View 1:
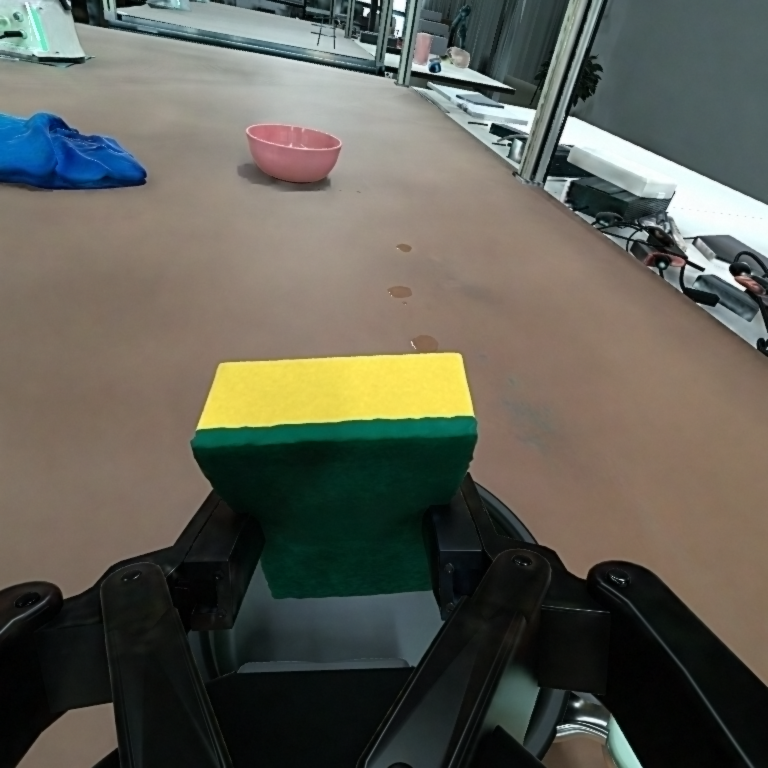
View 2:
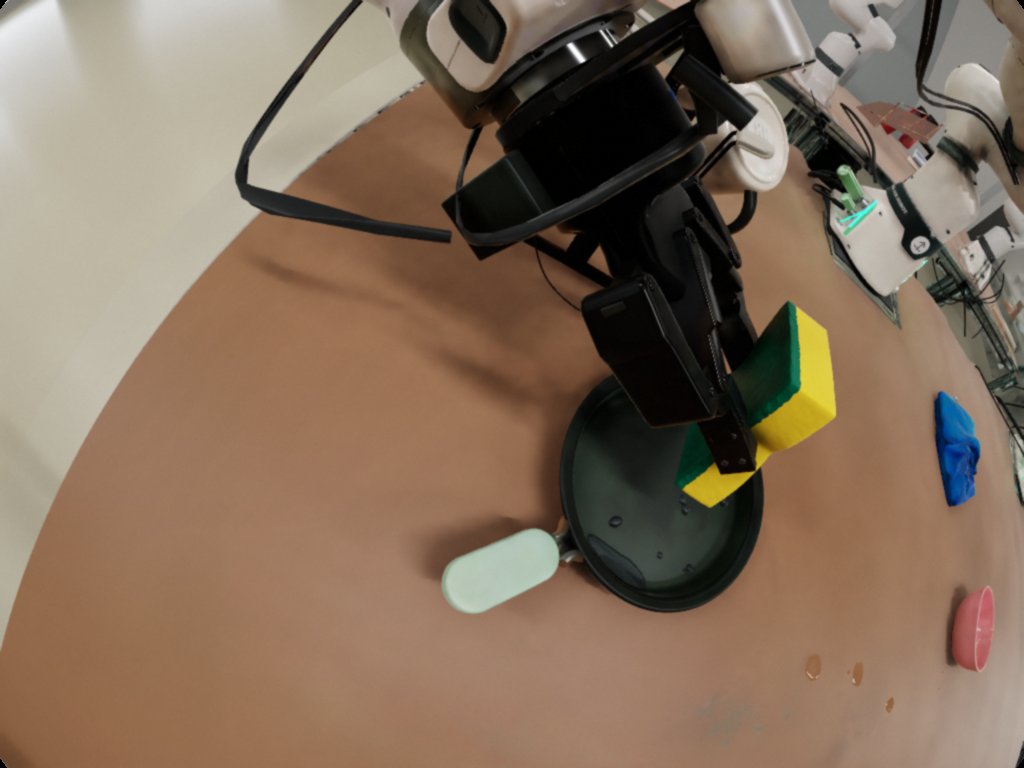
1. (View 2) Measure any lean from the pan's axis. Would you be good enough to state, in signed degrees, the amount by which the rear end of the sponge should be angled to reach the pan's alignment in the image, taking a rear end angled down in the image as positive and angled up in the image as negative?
+14°
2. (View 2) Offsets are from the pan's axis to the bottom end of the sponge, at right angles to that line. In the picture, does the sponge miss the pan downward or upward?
It misses upward in the picture.
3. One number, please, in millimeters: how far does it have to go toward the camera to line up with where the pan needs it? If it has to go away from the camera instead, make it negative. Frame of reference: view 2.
+11.7 mm
